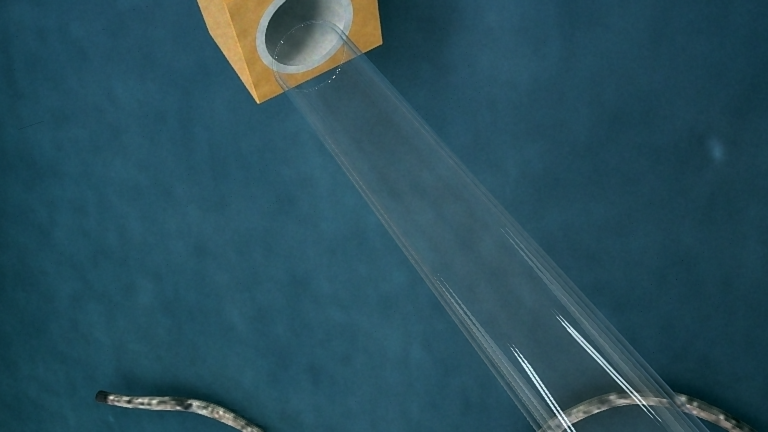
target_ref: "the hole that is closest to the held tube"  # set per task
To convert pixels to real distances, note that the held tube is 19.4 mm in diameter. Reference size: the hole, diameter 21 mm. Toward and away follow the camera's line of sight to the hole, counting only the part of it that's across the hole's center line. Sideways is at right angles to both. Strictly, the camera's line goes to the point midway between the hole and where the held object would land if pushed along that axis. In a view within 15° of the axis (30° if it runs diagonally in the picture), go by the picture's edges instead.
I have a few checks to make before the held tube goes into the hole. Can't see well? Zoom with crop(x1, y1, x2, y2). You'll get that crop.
crop(190, 0, 530, 340)
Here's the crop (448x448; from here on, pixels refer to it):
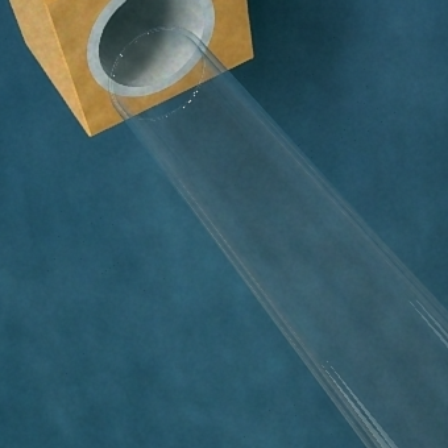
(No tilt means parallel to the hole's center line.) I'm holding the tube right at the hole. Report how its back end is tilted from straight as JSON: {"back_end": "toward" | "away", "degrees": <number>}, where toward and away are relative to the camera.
{"back_end": "toward", "degrees": 6}
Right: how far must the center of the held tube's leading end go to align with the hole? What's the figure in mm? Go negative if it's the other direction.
3.3
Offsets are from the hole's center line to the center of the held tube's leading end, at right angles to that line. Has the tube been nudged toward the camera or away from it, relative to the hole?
Away from it
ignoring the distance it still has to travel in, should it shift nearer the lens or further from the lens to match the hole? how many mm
nearer the lens, 2.3 mm
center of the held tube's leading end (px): (157, 74)
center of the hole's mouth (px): (152, 38)
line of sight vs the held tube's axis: 40°
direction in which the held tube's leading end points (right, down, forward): [-0.48, -0.64, 0.60]
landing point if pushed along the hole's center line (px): (144, 57)
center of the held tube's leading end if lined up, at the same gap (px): (166, 55)
